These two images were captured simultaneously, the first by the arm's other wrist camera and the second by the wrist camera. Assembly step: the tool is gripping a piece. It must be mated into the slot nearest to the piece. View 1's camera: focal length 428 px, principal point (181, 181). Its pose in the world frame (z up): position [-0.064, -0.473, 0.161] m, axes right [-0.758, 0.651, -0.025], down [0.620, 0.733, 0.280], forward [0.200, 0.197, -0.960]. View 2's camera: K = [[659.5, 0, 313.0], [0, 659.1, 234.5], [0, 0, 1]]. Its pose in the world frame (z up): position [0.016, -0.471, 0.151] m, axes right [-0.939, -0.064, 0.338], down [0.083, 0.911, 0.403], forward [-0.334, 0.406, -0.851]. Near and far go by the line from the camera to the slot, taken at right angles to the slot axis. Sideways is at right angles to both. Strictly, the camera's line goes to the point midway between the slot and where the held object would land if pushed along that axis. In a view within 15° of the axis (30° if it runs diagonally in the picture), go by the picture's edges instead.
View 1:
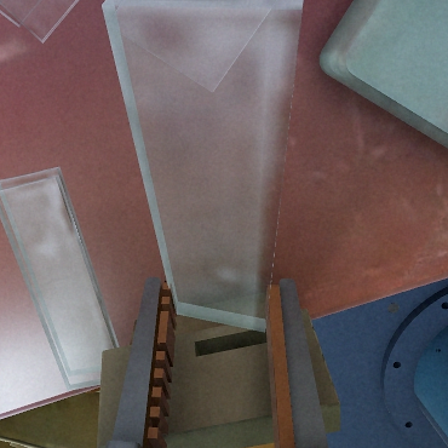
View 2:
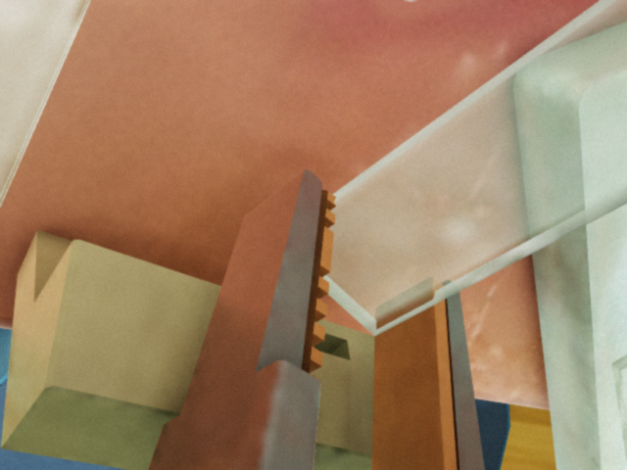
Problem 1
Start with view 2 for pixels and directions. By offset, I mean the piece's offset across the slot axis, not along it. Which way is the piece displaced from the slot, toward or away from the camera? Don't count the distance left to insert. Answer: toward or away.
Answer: toward

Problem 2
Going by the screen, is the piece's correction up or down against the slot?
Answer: The correction is down on the screen.

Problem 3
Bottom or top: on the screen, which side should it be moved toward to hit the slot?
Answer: bottom

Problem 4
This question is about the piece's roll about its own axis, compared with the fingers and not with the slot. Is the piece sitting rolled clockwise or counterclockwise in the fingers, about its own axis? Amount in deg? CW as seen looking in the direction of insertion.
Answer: Clockwise, 11.1 deg

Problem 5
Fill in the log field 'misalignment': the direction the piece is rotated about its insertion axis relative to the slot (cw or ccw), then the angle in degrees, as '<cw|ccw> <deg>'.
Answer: cw 20.8

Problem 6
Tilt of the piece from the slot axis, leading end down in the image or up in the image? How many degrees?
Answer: Up, 9.4 deg

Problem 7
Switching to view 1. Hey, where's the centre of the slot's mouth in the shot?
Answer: (237, 340)

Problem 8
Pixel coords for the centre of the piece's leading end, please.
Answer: (220, 316)

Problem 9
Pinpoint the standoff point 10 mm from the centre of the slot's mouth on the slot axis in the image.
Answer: (232, 323)

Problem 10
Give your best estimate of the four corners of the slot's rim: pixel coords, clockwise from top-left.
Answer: (194, 341), (279, 324), (283, 339), (195, 356)

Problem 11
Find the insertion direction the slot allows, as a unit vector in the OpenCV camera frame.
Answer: [0.24, 0.72, 0.65]

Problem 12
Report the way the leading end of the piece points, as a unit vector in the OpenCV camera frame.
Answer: [0.10, 0.68, 0.73]

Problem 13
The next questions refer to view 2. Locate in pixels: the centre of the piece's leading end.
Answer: (328, 285)

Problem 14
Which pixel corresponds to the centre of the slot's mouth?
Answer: (294, 333)

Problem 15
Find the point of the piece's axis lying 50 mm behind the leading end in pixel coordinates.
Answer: (581, 126)

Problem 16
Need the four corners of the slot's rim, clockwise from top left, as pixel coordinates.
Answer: (233, 304), (347, 340), (350, 360), (234, 325)

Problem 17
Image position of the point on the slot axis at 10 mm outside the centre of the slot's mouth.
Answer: (323, 305)

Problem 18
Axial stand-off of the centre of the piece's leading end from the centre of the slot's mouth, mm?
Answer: 15.2 mm

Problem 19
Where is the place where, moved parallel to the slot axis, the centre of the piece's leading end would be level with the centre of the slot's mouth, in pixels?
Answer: (282, 329)

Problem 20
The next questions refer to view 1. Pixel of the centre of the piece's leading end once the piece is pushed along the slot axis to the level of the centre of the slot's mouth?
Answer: (229, 342)

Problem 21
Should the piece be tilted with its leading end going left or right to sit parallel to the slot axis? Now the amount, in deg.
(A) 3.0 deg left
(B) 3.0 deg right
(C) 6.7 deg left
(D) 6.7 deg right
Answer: D
